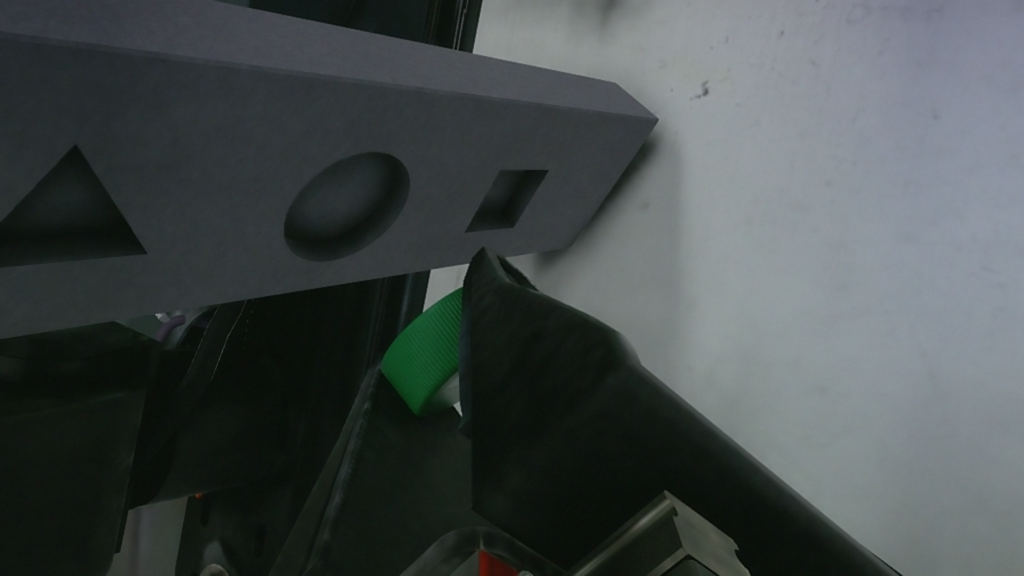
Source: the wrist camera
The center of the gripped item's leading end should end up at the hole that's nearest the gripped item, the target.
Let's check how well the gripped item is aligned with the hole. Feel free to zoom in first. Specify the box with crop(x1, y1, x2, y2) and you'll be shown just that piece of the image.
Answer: crop(140, 50, 530, 440)
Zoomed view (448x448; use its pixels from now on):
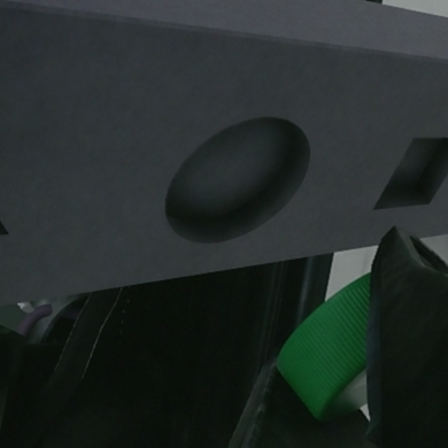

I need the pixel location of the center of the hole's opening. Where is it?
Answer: [241, 183]

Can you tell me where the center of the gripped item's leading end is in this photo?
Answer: [344, 318]

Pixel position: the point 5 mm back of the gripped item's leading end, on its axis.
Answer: [361, 339]

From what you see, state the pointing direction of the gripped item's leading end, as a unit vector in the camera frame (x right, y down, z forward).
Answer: [-0.63, -0.73, 0.27]

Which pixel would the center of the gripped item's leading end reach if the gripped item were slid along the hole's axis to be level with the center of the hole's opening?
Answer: [230, 175]

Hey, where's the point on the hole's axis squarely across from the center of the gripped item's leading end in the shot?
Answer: [354, 323]

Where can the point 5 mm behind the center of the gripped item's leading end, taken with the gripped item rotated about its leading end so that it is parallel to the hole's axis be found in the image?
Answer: [360, 338]

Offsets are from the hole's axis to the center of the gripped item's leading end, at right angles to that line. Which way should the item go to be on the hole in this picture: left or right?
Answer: right

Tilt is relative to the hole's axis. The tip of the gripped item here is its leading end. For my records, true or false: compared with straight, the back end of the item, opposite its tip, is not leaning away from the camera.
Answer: False

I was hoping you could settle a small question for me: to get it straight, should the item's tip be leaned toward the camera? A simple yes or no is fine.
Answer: No

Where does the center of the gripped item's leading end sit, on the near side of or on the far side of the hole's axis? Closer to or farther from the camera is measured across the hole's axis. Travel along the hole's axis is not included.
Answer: Near side

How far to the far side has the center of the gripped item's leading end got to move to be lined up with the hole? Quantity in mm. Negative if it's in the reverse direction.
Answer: 4.5
